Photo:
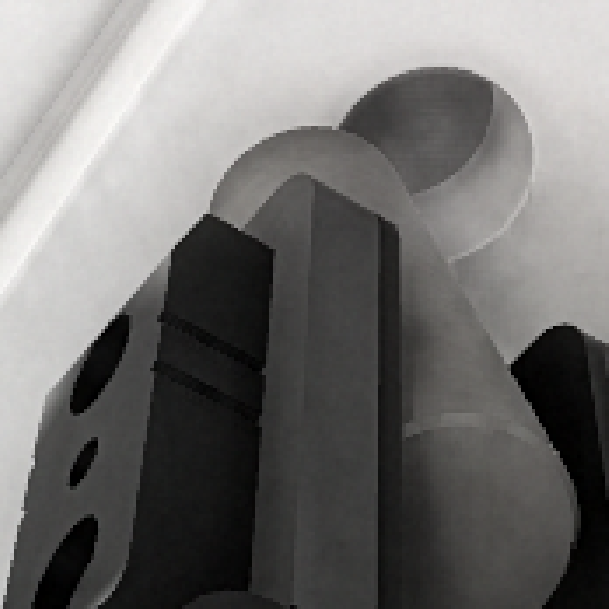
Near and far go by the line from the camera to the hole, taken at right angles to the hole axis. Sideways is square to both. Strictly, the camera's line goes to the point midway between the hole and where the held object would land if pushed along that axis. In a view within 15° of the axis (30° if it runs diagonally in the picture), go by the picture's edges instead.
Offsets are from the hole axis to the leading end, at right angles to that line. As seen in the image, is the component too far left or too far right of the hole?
Too far left

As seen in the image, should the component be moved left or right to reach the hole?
Right
